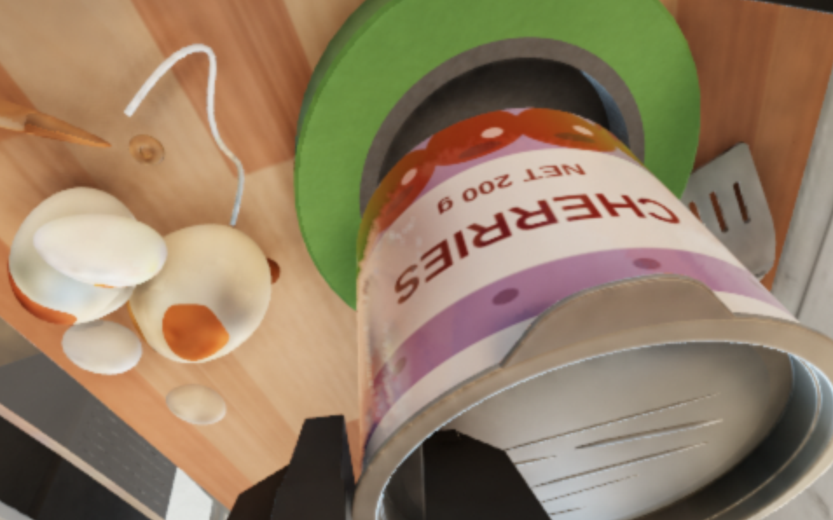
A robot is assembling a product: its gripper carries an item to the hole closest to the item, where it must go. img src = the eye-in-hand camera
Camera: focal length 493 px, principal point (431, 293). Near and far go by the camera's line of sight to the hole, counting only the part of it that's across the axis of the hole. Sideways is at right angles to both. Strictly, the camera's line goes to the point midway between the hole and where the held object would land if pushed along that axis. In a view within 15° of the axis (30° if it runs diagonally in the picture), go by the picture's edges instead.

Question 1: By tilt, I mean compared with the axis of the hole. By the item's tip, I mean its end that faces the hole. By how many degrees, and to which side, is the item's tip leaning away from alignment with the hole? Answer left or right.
4 degrees, right
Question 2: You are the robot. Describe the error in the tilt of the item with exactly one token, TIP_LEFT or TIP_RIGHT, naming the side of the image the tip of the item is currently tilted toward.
TIP_RIGHT
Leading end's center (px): (503, 254)
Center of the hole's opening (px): (505, 197)
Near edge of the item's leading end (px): (428, 137)
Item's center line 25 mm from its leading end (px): (537, 337)
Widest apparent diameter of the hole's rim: 272 px
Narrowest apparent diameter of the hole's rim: 221 px
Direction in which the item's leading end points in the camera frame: [-0.12, -0.65, 0.75]
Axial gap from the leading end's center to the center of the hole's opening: 0.0239 m
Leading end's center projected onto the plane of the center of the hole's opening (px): (474, 201)
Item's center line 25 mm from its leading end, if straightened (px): (547, 333)
